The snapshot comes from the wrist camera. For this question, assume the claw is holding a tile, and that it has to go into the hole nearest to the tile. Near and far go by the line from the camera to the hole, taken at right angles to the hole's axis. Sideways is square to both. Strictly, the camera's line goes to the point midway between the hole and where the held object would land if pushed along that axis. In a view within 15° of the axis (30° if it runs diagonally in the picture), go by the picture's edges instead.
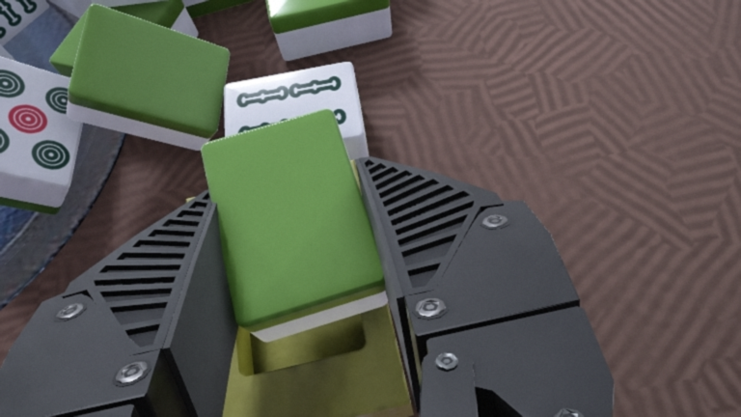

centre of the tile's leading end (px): (304, 241)
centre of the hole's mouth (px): (291, 279)
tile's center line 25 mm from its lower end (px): (288, 207)
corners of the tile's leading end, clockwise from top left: (226, 184), (340, 151), (390, 305), (262, 345)
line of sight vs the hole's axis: 24 deg
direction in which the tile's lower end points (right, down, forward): [0.04, 0.39, 0.92]
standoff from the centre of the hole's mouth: 12.9 mm
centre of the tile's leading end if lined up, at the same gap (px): (280, 264)
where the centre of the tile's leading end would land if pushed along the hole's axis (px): (313, 258)
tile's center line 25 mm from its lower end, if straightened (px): (282, 200)

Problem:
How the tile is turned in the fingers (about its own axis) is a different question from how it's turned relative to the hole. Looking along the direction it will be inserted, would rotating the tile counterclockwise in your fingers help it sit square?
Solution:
No

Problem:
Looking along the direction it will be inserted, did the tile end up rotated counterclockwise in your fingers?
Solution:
Yes

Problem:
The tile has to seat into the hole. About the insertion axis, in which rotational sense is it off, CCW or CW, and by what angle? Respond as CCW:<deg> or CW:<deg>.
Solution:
CCW:5

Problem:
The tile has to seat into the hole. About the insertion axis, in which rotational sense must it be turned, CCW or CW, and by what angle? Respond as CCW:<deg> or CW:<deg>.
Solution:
CW:5

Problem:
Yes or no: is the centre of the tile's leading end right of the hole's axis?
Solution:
yes

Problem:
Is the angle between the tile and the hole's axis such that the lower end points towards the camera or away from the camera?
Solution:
away

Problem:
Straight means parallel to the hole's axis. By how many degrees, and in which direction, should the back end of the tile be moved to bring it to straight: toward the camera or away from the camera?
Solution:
6°, away from the camera

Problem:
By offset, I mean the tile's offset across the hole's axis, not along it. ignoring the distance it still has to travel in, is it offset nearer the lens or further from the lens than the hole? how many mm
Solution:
further from the lens, 2.3 mm
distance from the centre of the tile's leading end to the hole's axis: 9.2 mm
